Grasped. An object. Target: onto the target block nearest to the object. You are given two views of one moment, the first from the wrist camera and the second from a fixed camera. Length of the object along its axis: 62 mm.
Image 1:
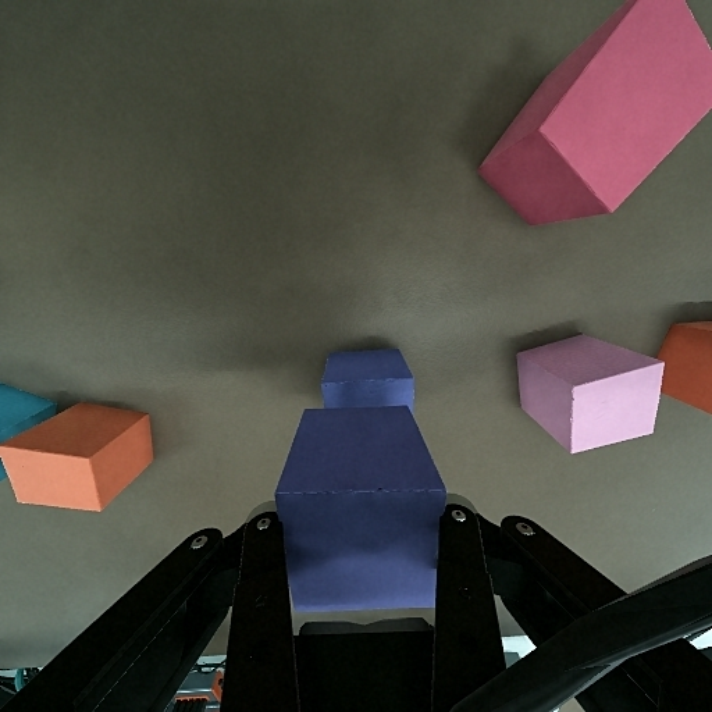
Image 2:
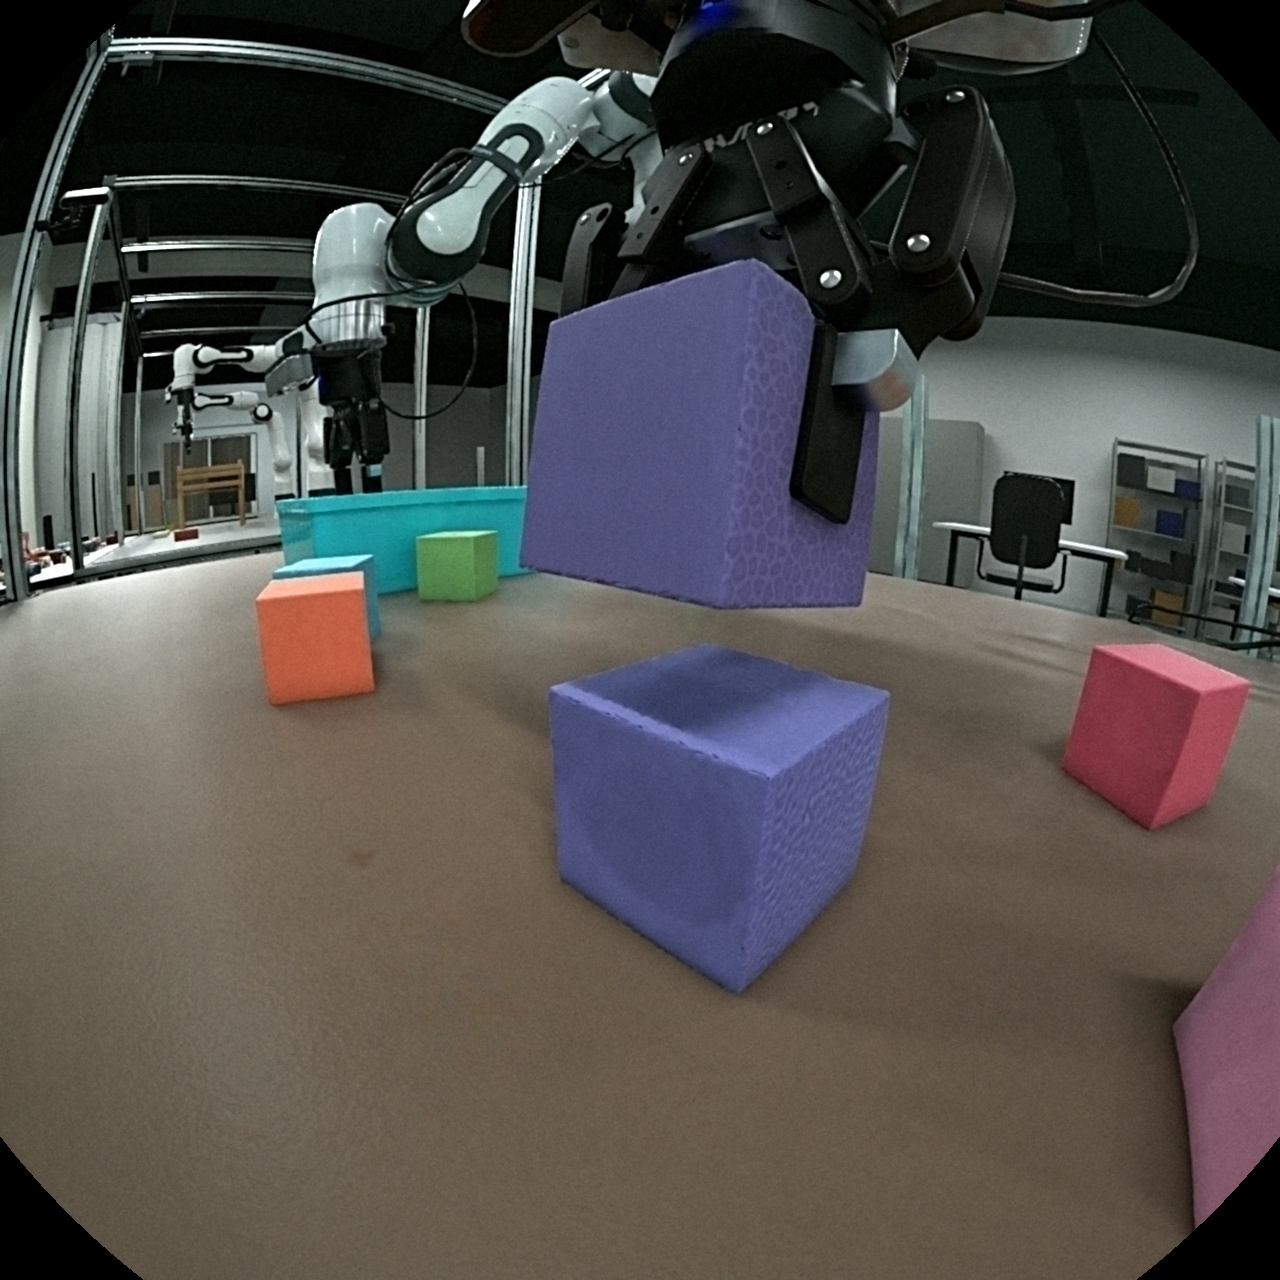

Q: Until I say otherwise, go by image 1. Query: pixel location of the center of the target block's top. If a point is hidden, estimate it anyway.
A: (369, 419)
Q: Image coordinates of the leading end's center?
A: (358, 449)
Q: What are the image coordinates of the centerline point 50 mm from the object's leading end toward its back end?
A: (361, 527)
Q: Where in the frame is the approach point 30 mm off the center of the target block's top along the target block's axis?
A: (373, 451)
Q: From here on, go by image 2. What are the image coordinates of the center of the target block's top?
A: (728, 689)
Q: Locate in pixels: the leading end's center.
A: (694, 586)
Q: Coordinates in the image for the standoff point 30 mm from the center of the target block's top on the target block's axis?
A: (736, 564)
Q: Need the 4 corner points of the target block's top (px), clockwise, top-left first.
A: (545, 684), (706, 639), (893, 689), (767, 781)
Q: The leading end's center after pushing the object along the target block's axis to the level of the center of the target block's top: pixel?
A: (689, 682)
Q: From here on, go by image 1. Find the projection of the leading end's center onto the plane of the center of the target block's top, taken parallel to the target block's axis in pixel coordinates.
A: (357, 424)
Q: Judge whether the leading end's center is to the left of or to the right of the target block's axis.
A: left
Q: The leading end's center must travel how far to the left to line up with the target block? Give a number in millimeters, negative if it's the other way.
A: -9.2
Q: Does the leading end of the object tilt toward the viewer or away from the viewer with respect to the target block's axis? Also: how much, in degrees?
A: away, 6.9°
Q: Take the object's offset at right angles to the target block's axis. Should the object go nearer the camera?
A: Yes
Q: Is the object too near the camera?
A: No
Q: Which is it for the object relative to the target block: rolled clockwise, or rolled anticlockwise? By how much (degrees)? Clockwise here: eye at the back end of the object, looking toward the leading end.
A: clockwise, 1.1°
